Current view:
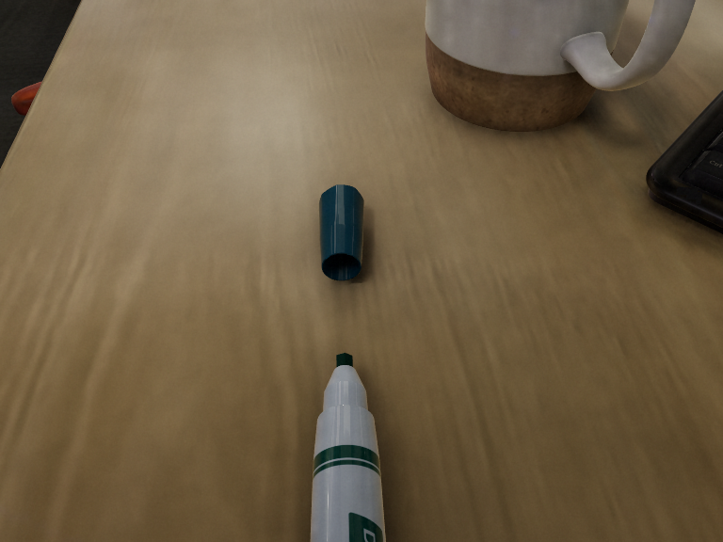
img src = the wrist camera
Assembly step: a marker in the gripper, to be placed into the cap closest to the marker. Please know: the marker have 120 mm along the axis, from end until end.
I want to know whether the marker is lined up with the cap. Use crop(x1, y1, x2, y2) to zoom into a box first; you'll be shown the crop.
crop(170, 160, 450, 440)
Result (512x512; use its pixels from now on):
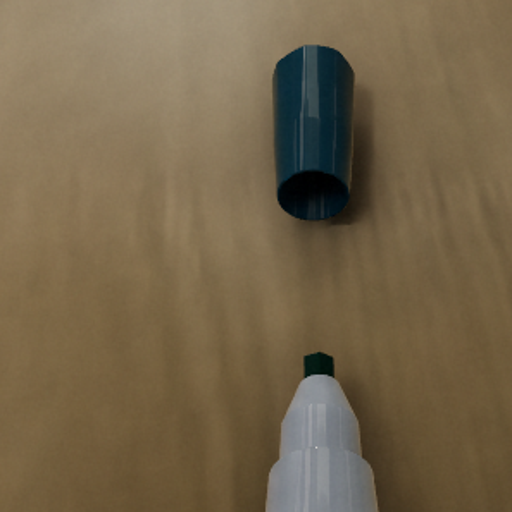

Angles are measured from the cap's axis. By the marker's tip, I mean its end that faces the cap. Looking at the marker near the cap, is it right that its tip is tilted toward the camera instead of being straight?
No

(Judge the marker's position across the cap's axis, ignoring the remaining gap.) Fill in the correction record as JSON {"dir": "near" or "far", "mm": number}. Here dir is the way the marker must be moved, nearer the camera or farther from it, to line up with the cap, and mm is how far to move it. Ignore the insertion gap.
{"dir": "far", "mm": 3}

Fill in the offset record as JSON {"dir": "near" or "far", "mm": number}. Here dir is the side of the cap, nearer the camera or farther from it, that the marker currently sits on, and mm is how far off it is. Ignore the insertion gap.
{"dir": "near", "mm": 3}

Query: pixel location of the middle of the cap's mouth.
(313, 195)

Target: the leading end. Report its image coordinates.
(315, 353)

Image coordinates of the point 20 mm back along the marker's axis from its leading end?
(317, 454)

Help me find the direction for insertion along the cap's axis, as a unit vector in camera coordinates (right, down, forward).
[-0.02, -0.71, 0.70]

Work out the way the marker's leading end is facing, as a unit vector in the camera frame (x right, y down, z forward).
[-0.03, -0.68, 0.73]

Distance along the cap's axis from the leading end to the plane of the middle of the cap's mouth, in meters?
0.040 m

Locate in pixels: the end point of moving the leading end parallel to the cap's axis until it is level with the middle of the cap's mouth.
(315, 184)
